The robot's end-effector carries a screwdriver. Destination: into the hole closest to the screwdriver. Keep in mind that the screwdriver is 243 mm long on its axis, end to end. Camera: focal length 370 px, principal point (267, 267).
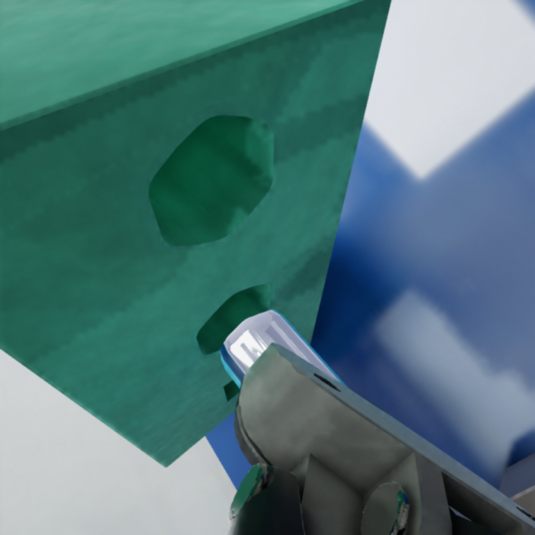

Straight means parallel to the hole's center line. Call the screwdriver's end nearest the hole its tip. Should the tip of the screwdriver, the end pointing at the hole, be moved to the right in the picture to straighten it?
No

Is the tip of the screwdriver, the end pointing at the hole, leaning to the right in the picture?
Yes

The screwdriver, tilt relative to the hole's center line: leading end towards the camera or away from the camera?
Towards

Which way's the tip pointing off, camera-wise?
Toward the camera.
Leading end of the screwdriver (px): (244, 330)
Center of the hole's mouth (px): (236, 319)
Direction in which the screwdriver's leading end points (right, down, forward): [-0.63, -0.67, 0.40]
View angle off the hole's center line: 66 degrees
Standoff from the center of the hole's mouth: 4.4 mm
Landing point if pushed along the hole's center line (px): (235, 320)
